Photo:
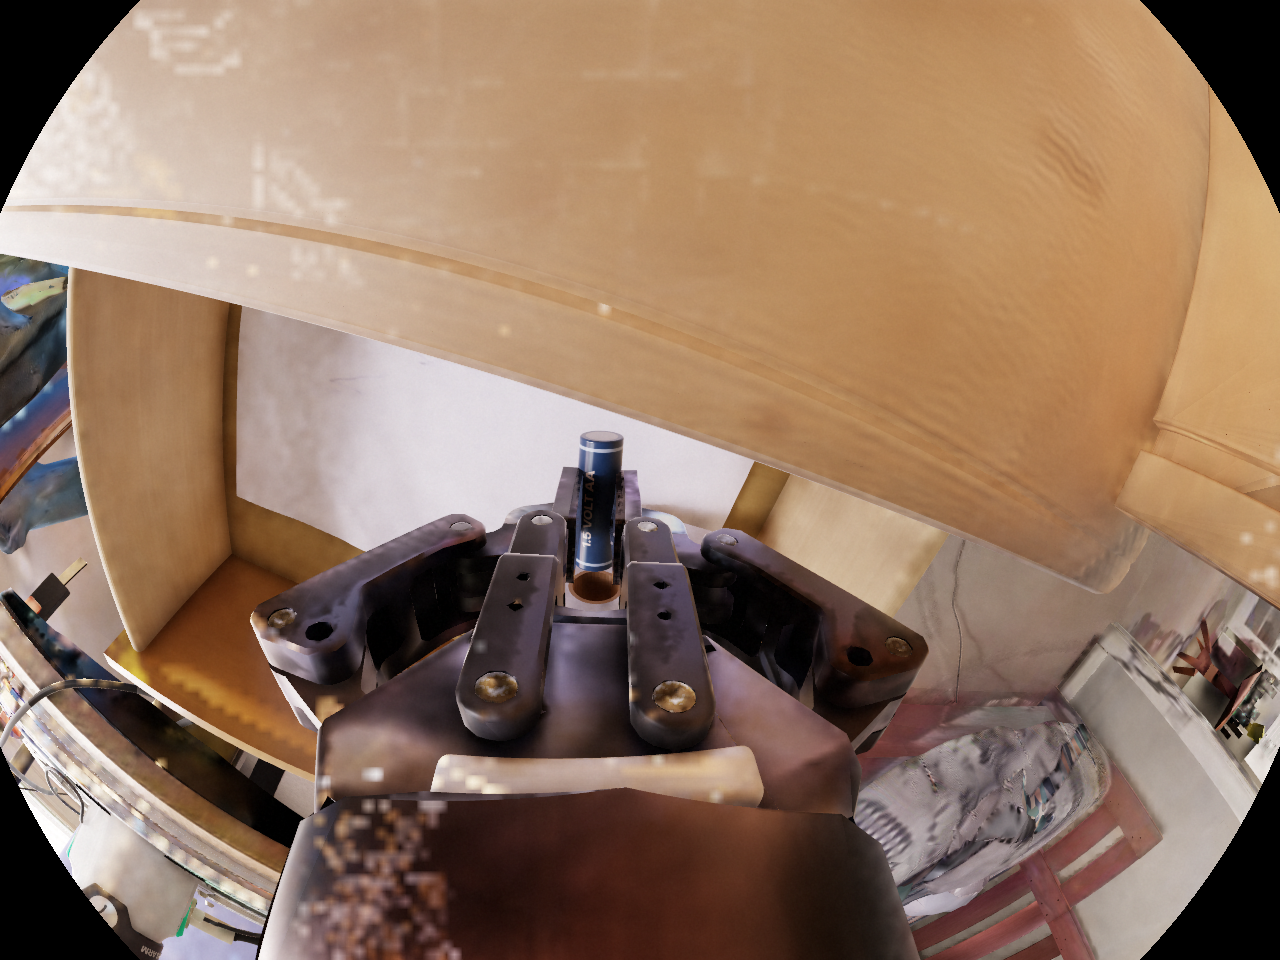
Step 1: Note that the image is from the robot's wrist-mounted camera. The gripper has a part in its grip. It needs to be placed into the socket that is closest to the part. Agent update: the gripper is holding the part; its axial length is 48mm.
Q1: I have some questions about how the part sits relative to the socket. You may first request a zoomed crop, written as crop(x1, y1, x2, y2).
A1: crop(460, 420, 710, 670)
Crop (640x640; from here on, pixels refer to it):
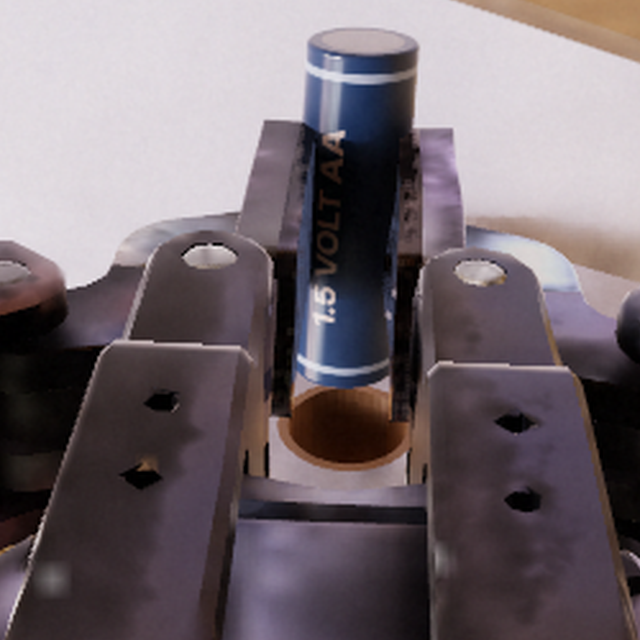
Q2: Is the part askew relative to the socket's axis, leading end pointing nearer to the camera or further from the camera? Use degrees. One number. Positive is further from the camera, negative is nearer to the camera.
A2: -4
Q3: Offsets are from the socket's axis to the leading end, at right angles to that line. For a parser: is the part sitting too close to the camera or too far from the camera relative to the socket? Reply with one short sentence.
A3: It is too far from the camera.
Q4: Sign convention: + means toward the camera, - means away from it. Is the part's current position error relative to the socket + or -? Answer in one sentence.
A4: The error is -.
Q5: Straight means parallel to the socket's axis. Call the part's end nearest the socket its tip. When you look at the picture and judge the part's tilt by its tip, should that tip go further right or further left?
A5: The tip should go further right.
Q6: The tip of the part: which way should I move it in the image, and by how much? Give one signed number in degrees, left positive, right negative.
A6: -2°
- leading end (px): (342, 369)
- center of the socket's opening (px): (347, 424)
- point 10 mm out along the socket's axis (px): (348, 367)
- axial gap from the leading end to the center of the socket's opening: 8.3 mm
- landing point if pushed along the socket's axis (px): (341, 416)
